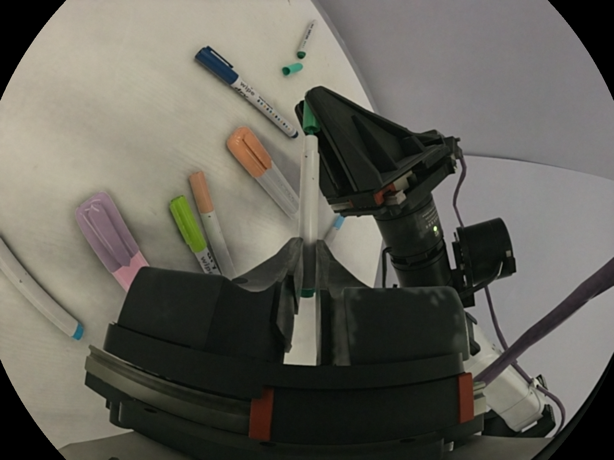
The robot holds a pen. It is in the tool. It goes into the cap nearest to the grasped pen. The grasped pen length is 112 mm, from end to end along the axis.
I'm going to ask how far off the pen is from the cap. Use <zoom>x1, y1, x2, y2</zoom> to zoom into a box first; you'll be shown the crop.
<zoom>260, 100, 360, 200</zoom>
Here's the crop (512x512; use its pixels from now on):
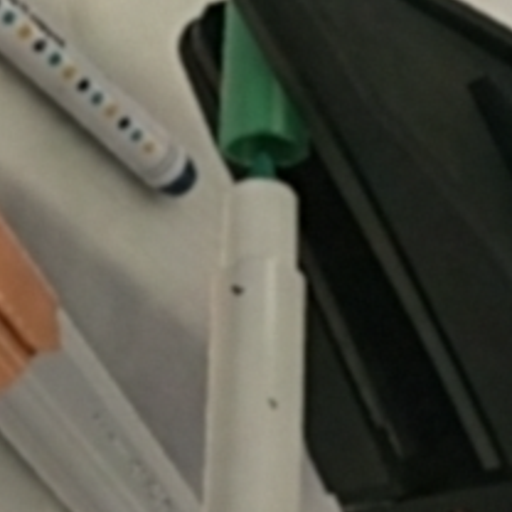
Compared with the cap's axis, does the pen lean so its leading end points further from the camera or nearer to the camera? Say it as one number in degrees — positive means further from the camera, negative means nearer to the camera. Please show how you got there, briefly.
If it were straight, the pen would be seen about 65° from end-on
It's seen about 61° from end-on
Its rear end leans 65 - 61 = 4° nearer to the camera, so its leading end points further from the camera
So: 4
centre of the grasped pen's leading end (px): (262, 153)
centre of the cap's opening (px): (263, 149)
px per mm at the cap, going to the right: 7.4
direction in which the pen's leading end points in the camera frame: [0.03, -1.00, 0.06]
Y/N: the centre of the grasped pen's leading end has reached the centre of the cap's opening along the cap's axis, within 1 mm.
yes
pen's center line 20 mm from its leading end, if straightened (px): (256, 290)
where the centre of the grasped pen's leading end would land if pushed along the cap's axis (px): (262, 149)
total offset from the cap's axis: 0.2 mm
